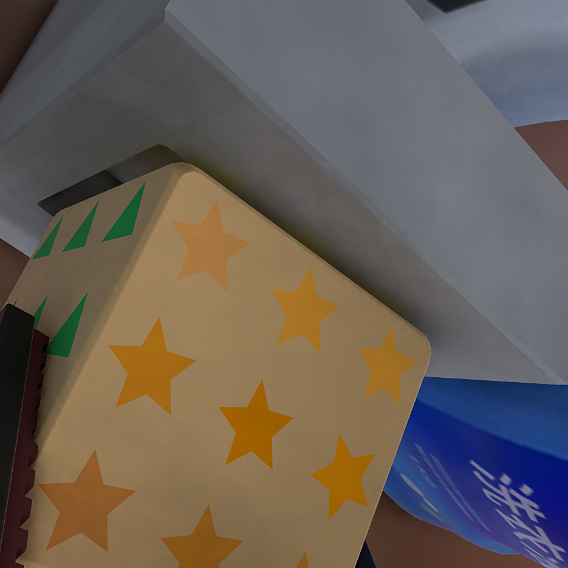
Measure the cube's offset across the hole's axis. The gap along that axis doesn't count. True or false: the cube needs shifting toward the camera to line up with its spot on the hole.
False
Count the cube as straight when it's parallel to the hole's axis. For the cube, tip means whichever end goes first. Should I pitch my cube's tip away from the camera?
Yes.
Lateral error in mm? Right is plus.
6.0 mm
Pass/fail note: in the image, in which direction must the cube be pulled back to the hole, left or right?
Left
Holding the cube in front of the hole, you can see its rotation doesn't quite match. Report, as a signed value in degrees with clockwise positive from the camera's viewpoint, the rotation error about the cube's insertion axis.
-2.0 degrees
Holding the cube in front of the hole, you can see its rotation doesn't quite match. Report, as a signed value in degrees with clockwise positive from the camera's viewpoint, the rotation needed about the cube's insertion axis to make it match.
+2.0 degrees
